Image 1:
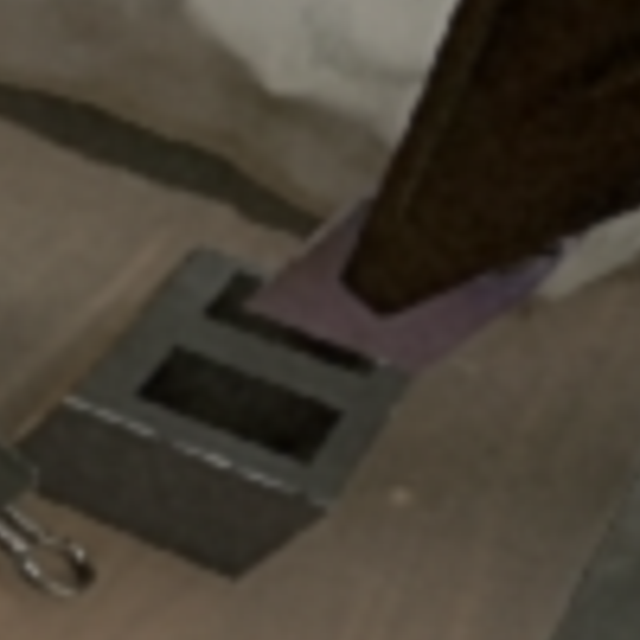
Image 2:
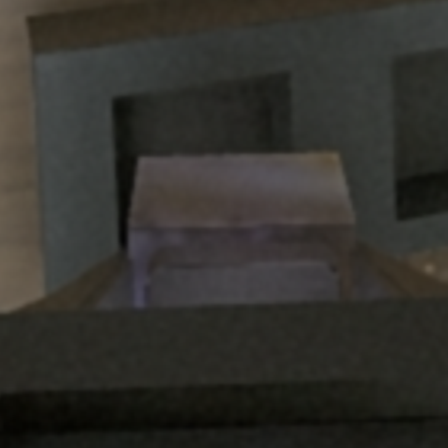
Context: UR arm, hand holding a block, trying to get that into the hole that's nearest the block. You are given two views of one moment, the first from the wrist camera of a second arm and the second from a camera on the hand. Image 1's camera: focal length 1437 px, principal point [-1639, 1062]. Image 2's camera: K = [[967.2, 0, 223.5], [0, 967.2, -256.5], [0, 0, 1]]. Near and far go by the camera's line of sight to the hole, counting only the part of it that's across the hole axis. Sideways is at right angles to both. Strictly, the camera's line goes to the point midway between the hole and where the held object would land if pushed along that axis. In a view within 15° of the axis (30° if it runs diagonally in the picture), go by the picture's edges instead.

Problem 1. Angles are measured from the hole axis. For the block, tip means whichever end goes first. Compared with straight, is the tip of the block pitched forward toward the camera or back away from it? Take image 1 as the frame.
The tip is pitched back away from the camera.

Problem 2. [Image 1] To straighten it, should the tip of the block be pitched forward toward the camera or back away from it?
The tip should be pitched forward toward the camera.

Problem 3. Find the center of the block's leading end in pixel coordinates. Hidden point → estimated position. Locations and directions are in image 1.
[367, 299]

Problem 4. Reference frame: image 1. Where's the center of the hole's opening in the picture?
[239, 403]

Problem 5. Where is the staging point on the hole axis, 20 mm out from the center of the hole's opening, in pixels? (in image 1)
[343, 316]

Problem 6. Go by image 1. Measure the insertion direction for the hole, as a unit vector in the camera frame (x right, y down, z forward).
[-0.03, 0.55, 0.84]

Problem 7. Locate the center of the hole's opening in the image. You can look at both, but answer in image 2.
[206, 171]

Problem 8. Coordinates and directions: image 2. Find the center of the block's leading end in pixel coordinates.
[240, 248]

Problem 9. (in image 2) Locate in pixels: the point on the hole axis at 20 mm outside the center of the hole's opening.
[234, 232]

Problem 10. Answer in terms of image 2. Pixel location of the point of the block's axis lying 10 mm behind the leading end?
[242, 289]

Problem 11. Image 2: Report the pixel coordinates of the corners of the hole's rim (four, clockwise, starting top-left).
[111, 97], [290, 70], [296, 241], [120, 275]

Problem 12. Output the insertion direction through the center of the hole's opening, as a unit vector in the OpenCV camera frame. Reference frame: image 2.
[-0.25, -0.07, 0.97]

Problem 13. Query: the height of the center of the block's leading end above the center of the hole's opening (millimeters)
23.9

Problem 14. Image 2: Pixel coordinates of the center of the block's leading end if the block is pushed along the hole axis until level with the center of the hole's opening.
[206, 173]

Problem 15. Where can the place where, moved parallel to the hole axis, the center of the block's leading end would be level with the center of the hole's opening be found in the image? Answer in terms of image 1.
[241, 404]
